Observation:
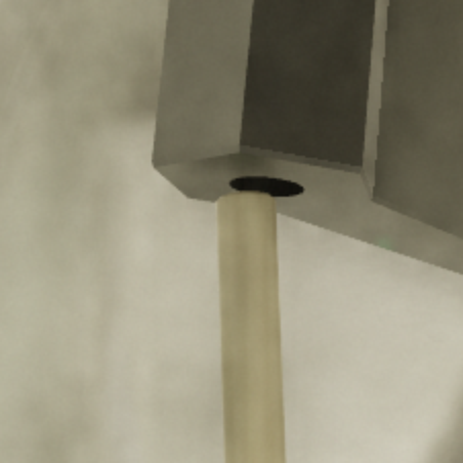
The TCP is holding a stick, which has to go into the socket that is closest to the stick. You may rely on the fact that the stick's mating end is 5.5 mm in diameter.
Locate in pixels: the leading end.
(245, 196)
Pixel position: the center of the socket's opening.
(266, 187)
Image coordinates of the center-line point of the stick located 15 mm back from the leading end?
(251, 360)
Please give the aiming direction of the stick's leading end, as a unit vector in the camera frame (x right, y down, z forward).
[-0.04, -0.99, 0.11]
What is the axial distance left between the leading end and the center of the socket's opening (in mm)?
2 mm
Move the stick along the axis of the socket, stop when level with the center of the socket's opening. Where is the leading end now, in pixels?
(247, 171)
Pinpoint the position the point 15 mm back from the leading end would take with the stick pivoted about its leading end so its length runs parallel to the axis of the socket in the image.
(229, 360)
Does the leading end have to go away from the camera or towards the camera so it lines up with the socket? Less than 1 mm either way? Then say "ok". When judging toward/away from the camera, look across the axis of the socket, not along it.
Away
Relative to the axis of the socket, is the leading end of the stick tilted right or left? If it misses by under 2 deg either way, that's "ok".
Left
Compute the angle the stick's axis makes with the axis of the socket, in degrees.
7 deg
